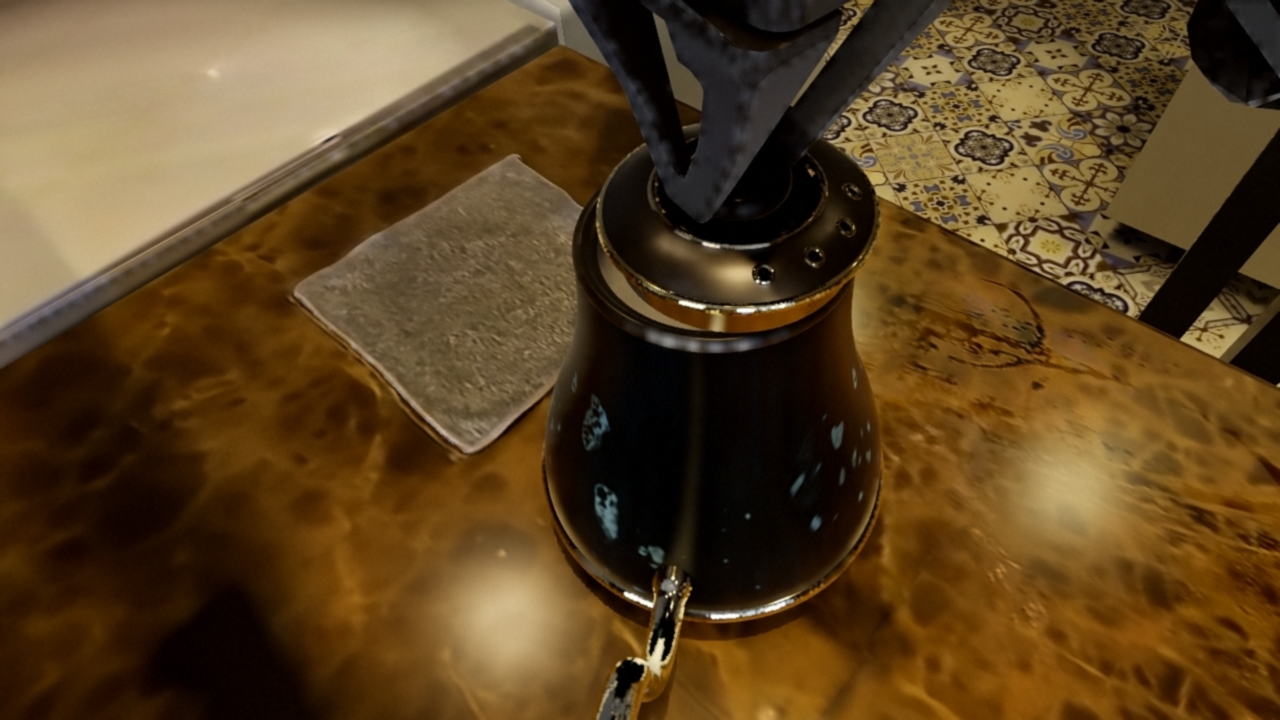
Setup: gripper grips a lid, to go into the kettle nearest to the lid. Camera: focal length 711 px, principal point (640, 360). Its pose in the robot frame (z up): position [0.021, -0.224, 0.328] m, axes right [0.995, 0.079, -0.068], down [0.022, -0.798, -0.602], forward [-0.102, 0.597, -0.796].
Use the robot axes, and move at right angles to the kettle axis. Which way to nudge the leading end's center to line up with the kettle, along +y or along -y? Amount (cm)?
1.3 cm +y

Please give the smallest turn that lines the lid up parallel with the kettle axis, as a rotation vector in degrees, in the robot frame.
[0, 0, 0]

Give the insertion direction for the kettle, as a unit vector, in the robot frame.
[0.00, 0.00, -1.00]

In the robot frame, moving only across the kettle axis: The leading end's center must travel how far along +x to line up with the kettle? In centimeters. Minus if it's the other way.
-0.6

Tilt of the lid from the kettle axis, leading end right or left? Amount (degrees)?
0 deg

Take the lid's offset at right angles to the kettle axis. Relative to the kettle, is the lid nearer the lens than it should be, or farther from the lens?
Nearer

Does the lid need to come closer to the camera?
No.
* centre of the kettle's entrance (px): (713, 231)
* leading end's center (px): (733, 242)
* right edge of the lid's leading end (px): (853, 245)
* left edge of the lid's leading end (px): (617, 241)
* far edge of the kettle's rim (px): (716, 149)
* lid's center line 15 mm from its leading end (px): (735, 204)
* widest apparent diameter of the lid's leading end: 236 px
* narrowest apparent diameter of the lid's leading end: 166 px
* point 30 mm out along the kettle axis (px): (714, 153)
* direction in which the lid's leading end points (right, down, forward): [0.07, 0.60, 0.80]
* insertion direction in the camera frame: [0.07, 0.60, 0.80]

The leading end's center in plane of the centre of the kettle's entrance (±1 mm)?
no
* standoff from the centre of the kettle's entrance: 0.8 cm
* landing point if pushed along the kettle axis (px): (732, 261)
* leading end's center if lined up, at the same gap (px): (713, 212)
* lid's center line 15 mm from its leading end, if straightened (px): (735, 204)
